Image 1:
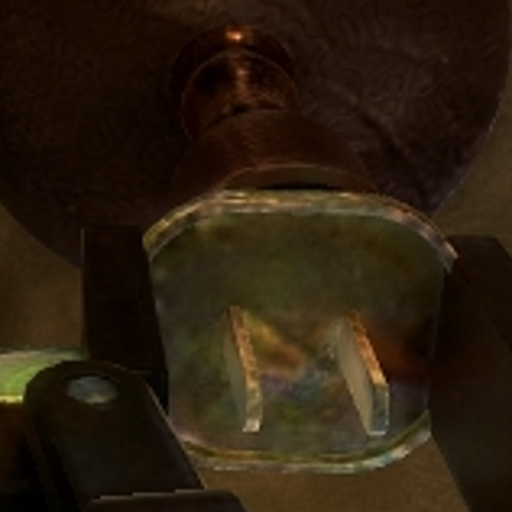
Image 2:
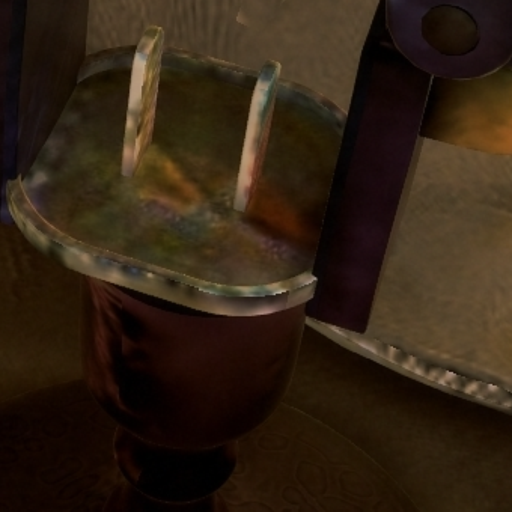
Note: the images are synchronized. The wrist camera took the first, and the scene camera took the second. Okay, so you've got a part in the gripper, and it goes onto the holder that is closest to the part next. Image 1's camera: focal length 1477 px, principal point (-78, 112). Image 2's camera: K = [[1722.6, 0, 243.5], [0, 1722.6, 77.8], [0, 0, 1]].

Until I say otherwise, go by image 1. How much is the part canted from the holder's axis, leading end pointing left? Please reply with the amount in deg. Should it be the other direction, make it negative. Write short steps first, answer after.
Leading end at (287, 327)
10 mm back along its center line: (302, 371)
If it were straight, that would be at (300, 371)
The difference has a component of 1.7 px right
At about 9.56 px/mm, that's 1.7 / 9.56 = 0.2 mm
Its tail end leans asin(0.2 / 10) = 1° that way, so its leading end points left
Answer: 1
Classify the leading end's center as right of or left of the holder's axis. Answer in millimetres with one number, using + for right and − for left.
-2.1
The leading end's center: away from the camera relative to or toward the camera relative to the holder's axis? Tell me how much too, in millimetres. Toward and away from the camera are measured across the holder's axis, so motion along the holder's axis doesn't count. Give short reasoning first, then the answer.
Image 1: leading end at (287, 327), holder at (293, 284)
Image 2: leading end at (190, 183), holder at (203, 215)
Let g be the gap along the axis, d the offset away from image 1's camera, and s the offset to the right in image 1
s ≈ -2.1 mm
In image 1 it looks 4.4 mm out along the axis: 0.46 g + 0.89 d + 0.01 s = 4.4
In image 2 it looks 3.3 mm out along the axis: 0.7 g - 0.71 d + 0.09 s = 3.3
Solving: g = 6.6 mm, d = 1.6 mm
Answer: Away, 1.6 mm
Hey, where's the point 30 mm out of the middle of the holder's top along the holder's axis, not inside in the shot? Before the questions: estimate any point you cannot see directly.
(337, 421)
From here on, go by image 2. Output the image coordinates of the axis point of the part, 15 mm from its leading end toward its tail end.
(205, 80)
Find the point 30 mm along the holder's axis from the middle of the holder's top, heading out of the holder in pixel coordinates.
(230, 7)
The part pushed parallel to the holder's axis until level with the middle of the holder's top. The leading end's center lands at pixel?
(185, 225)
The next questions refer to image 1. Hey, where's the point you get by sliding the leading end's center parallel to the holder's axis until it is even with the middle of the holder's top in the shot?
(279, 300)
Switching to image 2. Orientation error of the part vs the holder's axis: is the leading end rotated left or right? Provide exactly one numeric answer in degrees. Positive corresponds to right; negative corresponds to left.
-1
